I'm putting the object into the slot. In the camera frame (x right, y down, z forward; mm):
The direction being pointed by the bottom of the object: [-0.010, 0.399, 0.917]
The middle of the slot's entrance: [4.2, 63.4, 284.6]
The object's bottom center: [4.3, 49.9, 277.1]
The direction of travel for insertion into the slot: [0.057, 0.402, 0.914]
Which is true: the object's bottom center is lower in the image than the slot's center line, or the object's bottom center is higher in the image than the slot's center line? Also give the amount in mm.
9 mm higher
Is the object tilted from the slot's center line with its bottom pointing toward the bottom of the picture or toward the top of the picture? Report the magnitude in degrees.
0°
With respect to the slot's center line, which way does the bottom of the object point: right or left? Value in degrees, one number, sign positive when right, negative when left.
-4
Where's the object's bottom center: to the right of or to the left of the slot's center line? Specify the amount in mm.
1 mm right
